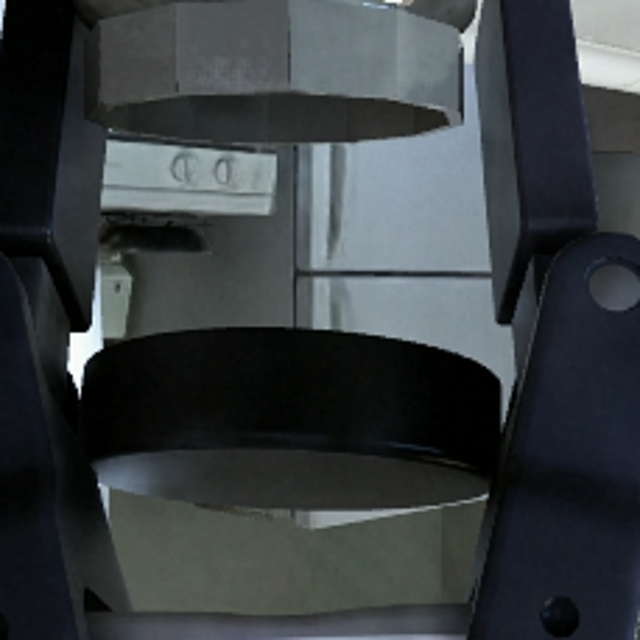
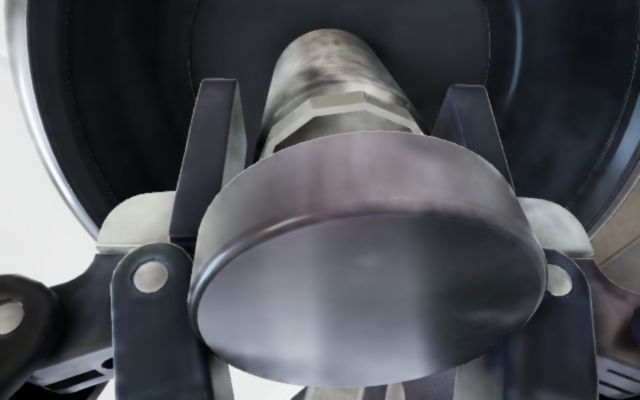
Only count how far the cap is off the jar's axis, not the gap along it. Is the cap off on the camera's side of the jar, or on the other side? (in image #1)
the other side

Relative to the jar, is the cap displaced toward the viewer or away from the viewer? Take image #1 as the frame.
Away from the viewer

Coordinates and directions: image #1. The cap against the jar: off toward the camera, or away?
away

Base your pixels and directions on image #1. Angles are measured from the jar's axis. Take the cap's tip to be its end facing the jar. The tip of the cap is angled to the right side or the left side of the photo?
It is angled to the right side.

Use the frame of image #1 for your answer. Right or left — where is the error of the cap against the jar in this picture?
Right

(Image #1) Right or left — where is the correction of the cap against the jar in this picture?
Left

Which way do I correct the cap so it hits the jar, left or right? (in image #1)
left

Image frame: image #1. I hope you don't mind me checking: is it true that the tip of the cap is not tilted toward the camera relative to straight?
Yes
